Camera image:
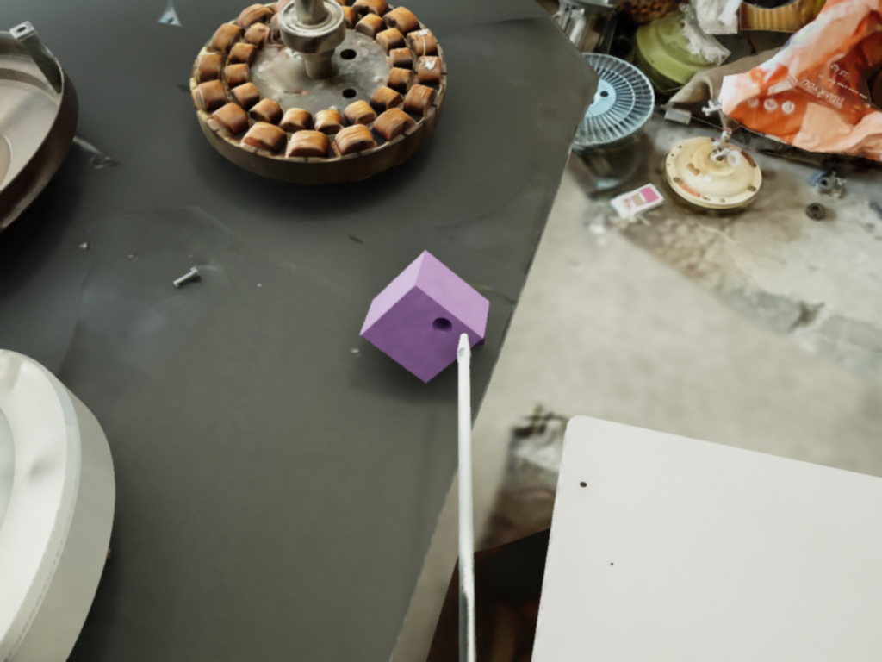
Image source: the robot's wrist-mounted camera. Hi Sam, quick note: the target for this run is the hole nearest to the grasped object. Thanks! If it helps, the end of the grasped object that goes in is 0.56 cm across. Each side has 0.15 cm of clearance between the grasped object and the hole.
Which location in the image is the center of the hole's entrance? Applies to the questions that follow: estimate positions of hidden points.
(442,325)

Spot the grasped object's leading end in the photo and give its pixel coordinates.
(464,336)

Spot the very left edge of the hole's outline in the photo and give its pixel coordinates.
(432,323)

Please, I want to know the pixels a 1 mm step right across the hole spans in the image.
2.3

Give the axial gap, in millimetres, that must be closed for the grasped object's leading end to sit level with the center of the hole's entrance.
8.8 mm

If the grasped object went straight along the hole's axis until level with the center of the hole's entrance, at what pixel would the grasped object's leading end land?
(466,323)

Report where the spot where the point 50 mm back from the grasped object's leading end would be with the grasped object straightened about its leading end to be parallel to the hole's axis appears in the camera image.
(447,420)

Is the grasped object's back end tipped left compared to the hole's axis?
No

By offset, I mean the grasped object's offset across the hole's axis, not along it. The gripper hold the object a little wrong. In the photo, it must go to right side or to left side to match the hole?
Left side

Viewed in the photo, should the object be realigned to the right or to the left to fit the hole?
Left

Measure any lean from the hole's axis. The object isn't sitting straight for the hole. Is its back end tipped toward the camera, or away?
Toward

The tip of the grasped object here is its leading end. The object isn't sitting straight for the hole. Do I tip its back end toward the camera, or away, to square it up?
Away

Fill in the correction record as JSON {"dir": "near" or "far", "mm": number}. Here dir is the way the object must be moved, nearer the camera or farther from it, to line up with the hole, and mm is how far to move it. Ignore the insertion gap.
{"dir": "far", "mm": 4.1}

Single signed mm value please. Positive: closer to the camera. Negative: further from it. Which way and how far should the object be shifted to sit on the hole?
-4.1
